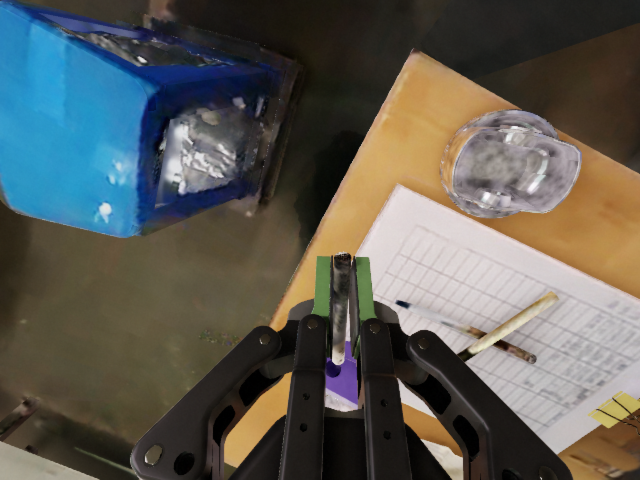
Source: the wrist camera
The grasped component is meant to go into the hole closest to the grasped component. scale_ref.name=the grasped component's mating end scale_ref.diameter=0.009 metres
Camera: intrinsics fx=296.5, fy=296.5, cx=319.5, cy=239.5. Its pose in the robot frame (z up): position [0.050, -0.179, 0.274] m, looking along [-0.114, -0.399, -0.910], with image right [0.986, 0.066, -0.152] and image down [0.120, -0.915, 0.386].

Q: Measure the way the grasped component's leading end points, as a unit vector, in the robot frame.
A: [0.04, -0.96, -0.28]
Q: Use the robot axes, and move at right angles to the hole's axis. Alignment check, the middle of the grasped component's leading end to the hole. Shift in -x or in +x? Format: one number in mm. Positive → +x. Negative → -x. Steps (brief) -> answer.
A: Move right ≈ -6.5 mm, along [0.96, 0.26, -0.03]
Move down in the image ≈ 3.3 mm, along [0.16, -0.50, 0.85]
x: -6.5 × 0.96 + 3.3 × 0.16 = -5.7 mm
Answer: -5.7
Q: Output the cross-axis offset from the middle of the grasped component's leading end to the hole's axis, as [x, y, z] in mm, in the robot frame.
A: [-5.7, -3.3, 3.0]
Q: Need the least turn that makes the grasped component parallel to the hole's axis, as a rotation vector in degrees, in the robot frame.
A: [15, -2, 10]
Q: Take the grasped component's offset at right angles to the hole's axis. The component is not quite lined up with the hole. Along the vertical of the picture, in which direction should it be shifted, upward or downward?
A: Downward
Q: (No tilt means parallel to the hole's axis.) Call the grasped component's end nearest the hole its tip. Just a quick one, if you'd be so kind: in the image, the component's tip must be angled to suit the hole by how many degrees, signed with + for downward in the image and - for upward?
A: -14°
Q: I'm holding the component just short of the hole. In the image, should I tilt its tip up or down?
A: Up
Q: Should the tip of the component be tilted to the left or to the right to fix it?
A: The tip should be tilted to the right.
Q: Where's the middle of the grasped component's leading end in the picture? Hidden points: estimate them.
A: [338, 359]
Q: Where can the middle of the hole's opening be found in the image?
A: [332, 368]
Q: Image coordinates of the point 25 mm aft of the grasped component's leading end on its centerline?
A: [338, 339]
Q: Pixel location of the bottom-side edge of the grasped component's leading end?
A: [338, 365]
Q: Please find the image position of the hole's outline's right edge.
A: [341, 368]
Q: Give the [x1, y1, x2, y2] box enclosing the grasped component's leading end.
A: [331, 353, 344, 365]
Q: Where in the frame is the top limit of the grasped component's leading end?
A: [337, 353]
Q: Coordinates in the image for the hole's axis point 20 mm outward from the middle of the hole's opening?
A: [327, 361]
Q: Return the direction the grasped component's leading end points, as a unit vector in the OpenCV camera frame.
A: [0.02, 0.77, 0.64]
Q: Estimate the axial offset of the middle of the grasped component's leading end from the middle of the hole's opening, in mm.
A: 12.5 mm
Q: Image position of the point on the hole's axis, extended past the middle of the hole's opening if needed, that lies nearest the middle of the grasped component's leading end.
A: [329, 364]
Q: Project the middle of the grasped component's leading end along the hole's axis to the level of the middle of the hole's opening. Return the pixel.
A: [341, 363]
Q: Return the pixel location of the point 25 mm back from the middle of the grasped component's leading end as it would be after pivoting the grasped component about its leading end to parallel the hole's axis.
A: [331, 348]
